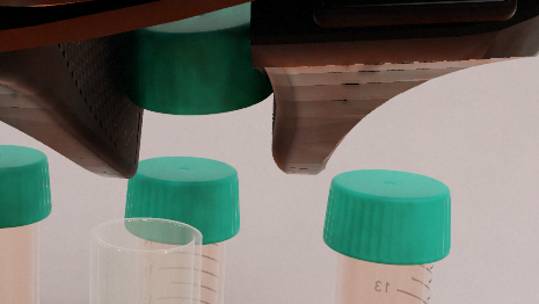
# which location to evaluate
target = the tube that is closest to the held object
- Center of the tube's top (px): x=146, y=233
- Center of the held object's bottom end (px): x=200, y=89
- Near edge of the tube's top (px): x=143, y=252
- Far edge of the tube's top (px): x=147, y=216
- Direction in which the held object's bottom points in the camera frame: [0.10, 0.93, 0.36]
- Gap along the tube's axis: 21 mm
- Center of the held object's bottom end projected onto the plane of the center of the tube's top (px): x=196, y=229
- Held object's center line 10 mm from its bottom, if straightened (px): x=203, y=20
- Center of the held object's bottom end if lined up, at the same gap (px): x=148, y=92

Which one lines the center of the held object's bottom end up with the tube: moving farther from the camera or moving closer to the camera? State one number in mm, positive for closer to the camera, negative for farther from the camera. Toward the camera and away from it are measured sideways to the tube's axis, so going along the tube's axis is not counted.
3

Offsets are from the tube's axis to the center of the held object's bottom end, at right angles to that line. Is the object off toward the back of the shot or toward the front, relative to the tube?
Toward the back

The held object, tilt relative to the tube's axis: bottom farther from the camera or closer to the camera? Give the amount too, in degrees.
9° farther

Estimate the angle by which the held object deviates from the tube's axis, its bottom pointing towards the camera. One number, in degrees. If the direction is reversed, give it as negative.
-9

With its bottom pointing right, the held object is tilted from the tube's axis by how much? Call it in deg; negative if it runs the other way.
5

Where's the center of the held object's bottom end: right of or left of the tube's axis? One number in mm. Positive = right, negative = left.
7

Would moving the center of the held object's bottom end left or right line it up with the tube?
Left
